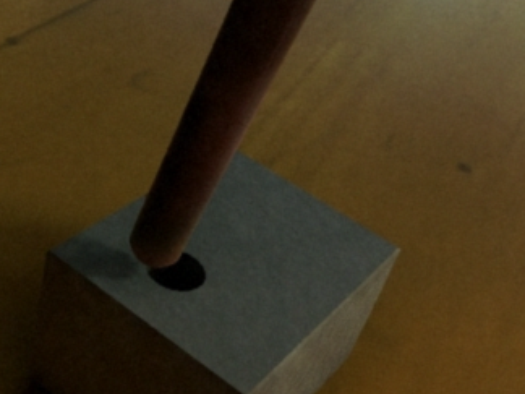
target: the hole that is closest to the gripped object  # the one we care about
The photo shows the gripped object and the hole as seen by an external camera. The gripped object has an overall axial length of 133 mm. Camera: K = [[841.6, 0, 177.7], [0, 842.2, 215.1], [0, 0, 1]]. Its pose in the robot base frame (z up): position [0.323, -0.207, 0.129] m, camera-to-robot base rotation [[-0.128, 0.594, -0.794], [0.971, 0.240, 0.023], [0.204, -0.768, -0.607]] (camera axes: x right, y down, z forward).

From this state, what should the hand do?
Swing the gripped object's back end 8° left and 11° away from the camera, pivoting on its bottom. Move the gripped object 5 mm right and 1 mm away from the camera. Then slide it straight in.

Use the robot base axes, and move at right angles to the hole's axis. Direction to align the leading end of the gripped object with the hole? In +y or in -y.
+y

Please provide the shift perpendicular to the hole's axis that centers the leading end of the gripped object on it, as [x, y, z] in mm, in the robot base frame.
[-1.2, 4.8, 0.0]

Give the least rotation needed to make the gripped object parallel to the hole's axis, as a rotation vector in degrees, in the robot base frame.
[7, -11, 0]

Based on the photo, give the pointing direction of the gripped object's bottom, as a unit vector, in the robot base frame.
[-0.20, -0.13, -0.97]

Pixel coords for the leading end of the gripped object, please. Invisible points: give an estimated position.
(151, 251)

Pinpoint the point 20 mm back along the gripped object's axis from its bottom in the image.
(187, 176)

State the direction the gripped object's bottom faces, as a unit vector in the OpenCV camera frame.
[-0.30, 0.60, 0.74]

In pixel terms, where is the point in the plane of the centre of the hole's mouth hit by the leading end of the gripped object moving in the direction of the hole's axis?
(147, 267)
